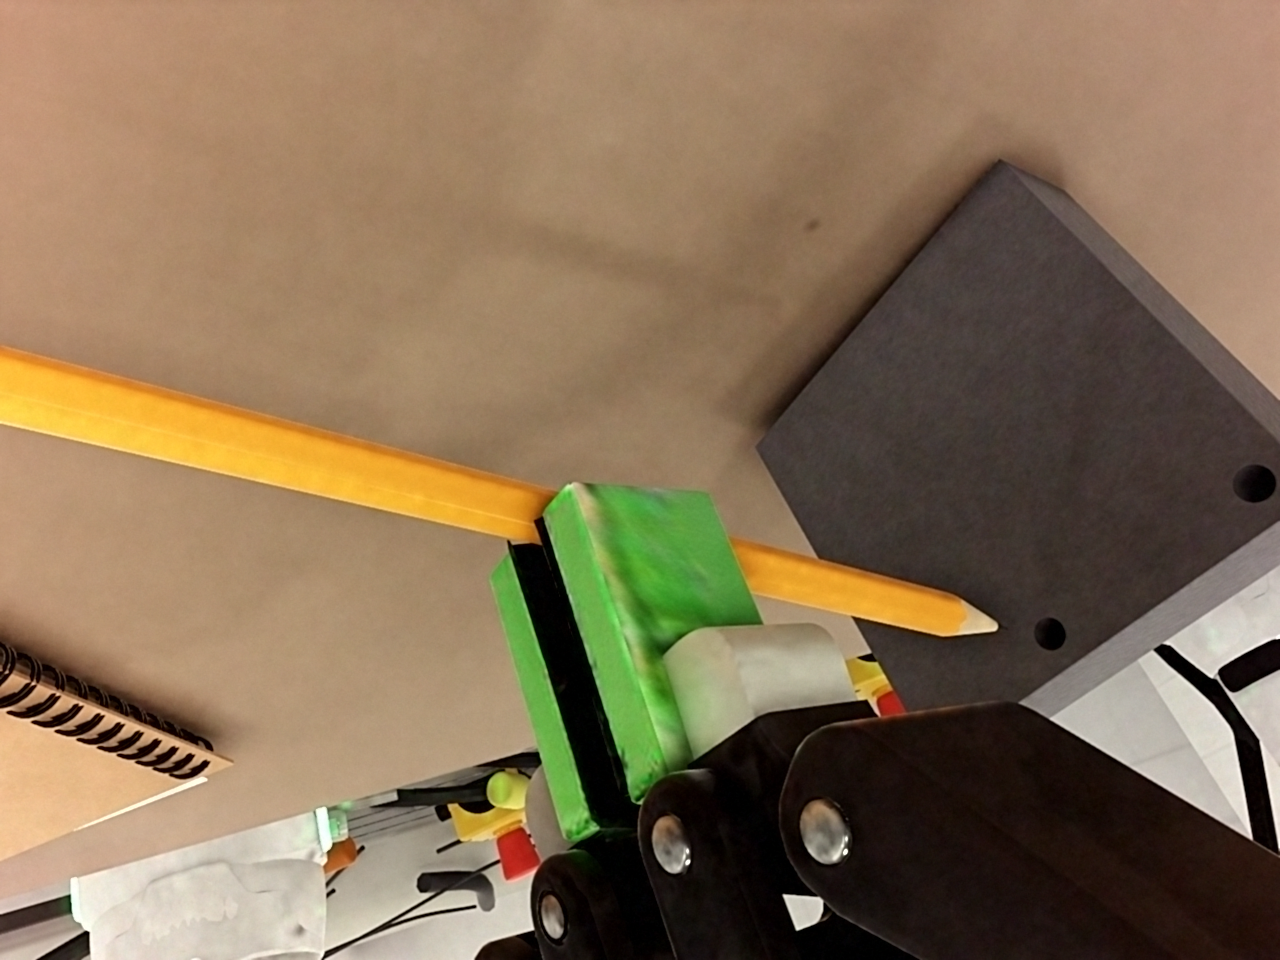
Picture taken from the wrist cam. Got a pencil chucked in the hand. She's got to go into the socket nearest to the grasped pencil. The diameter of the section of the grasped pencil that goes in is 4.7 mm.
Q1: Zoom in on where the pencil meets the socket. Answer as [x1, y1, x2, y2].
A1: [900, 460, 1130, 690]
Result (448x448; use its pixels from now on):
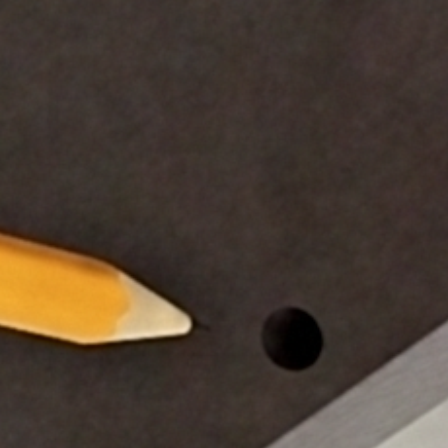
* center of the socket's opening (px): (291, 338)
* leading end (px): (210, 330)
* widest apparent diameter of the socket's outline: 66 px
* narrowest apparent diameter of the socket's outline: 59 px
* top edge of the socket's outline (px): (286, 306)

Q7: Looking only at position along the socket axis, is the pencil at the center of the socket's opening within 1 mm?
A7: no
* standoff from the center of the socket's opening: 7.3 mm
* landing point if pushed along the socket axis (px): (253, 327)
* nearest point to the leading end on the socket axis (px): (249, 341)

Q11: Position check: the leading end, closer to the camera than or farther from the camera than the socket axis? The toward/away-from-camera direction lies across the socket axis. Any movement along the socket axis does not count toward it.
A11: farther

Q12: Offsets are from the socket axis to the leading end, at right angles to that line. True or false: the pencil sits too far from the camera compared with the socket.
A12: True

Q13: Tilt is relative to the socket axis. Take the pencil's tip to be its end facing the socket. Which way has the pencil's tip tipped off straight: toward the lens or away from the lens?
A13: Toward the lens, by 5°.

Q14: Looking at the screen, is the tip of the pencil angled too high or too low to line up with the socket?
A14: Too low

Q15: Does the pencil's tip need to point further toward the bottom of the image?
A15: No
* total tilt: 12°
